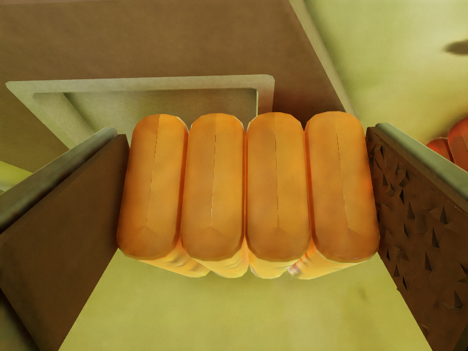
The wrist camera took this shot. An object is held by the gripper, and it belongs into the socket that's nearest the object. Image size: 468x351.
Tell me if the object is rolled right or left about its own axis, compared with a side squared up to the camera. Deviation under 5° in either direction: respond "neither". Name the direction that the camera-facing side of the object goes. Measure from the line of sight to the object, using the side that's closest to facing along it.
neither
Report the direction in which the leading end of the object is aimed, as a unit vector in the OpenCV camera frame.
[0.02, -0.93, 0.37]
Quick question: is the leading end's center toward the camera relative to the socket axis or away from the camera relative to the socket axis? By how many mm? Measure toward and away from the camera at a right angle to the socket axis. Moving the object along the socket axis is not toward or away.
8.7 mm toward
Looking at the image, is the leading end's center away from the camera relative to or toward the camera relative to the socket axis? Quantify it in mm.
8.7 mm toward
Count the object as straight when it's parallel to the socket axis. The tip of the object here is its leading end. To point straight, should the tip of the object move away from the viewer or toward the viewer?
away
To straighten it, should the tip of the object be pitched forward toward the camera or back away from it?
The tip should be pitched back away from the camera.
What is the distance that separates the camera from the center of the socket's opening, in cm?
12.8 cm
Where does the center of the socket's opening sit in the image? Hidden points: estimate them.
(170, 154)
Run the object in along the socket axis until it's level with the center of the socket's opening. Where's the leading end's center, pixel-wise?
(247, 148)
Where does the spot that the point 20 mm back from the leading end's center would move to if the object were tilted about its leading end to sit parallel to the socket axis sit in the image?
(248, 211)
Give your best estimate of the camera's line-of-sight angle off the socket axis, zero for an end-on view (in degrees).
61
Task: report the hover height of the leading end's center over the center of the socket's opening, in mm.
5.8
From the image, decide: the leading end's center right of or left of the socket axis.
right
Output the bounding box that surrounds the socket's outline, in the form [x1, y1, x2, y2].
[27, 87, 258, 192]
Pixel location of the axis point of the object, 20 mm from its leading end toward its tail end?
(247, 213)
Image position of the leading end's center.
(247, 161)
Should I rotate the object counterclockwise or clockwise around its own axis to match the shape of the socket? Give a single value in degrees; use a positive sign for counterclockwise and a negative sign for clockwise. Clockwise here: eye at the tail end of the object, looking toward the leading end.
-1
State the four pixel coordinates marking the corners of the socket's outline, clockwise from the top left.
(27, 93), (258, 87), (255, 191), (121, 192)
